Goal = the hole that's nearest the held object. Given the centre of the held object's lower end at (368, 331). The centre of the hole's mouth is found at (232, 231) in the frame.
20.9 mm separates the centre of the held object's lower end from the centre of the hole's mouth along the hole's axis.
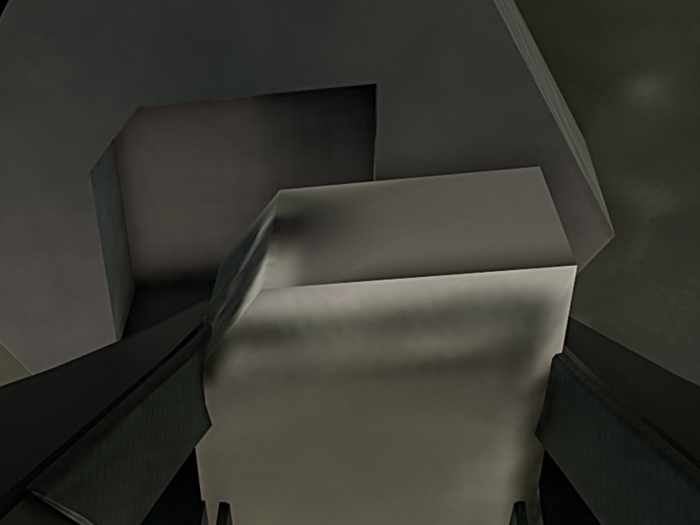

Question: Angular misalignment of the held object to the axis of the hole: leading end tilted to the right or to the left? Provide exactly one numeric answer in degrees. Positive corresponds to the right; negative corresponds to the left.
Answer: 1
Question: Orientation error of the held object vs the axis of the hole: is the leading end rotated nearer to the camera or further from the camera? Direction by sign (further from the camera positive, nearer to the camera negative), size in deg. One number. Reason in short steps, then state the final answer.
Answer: If it were straight, the held object would be seen about 42° from end-on
It's seen about 33° from end-on
Its rear end leans 42 - 33 = 9° nearer to the camera, so its leading end points further from the camera
Answer: 9
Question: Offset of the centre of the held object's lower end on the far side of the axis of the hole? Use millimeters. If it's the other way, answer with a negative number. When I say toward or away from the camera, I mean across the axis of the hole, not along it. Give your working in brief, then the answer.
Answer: Leading end at (368, 331), hole at (232, 231)
Gap along the axis ≈ 20.9 mm
Pushed straight in, it lands at (369, 219)
Its miss has a component of 25.2 px nearer to the camera
Scale that way ≈ 6.31 px/mm
Offset = 25.2 / 6.31 = 4.0 mm
Answer: -4.0
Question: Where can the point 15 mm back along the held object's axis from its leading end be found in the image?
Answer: (368, 416)
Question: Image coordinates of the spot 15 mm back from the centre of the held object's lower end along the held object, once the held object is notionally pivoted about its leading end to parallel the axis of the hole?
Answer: (367, 435)
